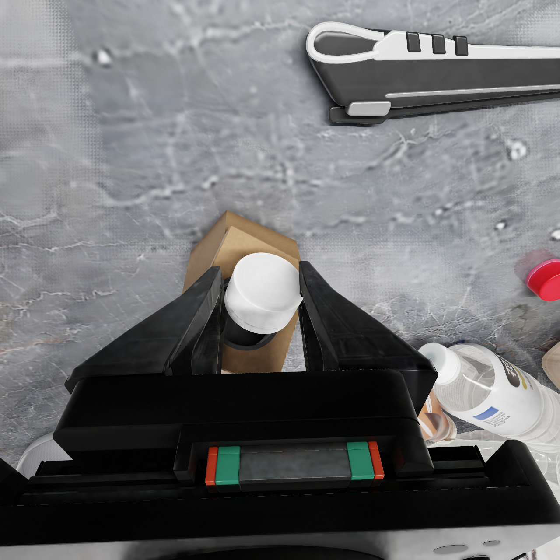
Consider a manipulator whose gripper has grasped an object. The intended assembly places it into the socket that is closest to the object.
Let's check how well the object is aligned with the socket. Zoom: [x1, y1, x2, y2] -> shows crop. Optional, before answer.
[190, 240, 320, 370]
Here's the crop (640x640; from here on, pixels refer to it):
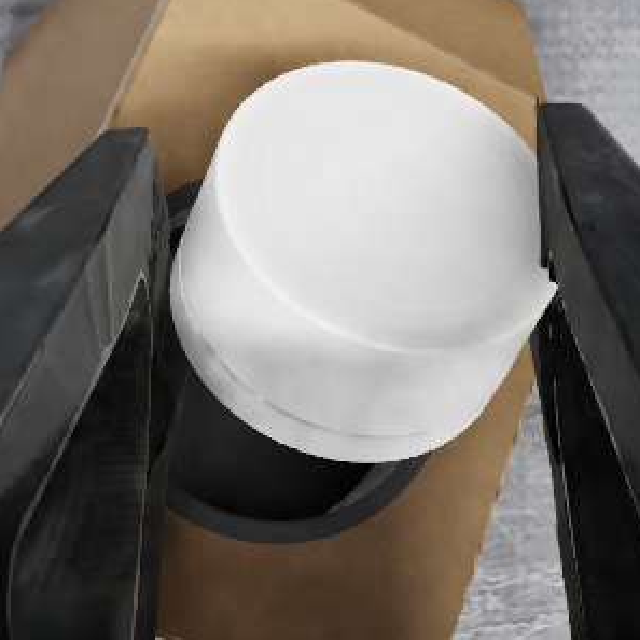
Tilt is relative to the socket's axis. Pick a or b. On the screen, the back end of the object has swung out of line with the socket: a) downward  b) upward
b
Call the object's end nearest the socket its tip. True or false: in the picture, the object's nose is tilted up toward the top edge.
False
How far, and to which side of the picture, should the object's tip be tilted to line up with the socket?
2° to the left
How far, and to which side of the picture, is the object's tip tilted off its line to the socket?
2° to the right
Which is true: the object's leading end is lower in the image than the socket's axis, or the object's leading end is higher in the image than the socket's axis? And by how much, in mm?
0 mm
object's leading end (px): (340, 310)
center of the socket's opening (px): (275, 350)
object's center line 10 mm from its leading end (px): (372, 246)
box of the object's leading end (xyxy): [169, 174, 502, 462]
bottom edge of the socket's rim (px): (270, 521)
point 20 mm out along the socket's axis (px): (341, 305)
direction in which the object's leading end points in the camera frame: [-0.32, 0.60, 0.73]
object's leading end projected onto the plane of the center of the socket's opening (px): (277, 354)
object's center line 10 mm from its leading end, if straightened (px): (379, 284)
